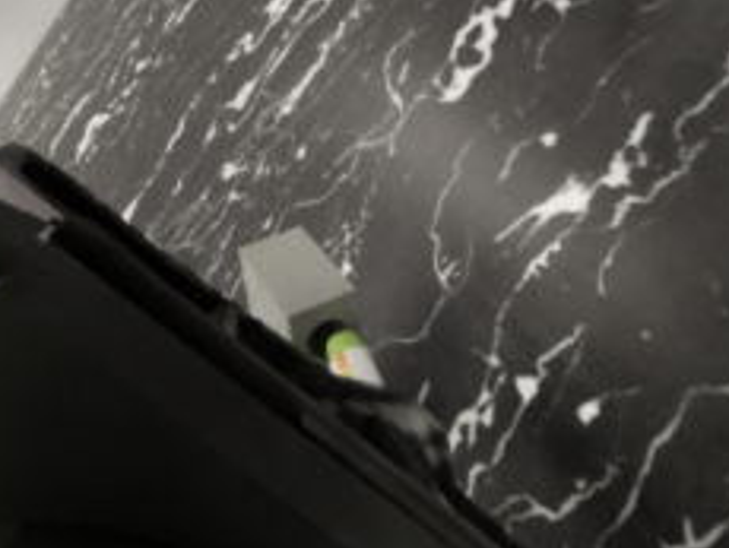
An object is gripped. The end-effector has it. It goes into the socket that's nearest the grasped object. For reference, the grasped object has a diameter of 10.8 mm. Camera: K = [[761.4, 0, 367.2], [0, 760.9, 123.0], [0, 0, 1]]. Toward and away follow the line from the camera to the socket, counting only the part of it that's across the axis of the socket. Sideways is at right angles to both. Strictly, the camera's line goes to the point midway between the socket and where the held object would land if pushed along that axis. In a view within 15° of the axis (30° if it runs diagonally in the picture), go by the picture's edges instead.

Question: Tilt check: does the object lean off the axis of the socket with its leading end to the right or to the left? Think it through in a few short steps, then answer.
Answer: Leading end at [342, 343]
10 mm back along its center line: [353, 370]
If it were straight, that would be at [360, 366]
The difference has a component of 7.8 px to the left
At about 4.08 px/mm, that's 7.8 / 4.08 = 1.9 mm
Its tail end leans asin(1.9 / 10) = 11° that way, so its leading end points to the right
=> right
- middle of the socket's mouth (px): [327, 338]
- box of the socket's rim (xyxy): [307, 319, 346, 357]
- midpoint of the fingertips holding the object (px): [359, 408]
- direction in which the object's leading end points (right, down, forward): [-0.31, -0.44, 0.84]
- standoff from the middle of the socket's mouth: 3.2 mm
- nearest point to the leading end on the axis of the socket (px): [332, 345]
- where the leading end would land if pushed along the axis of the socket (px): [336, 336]
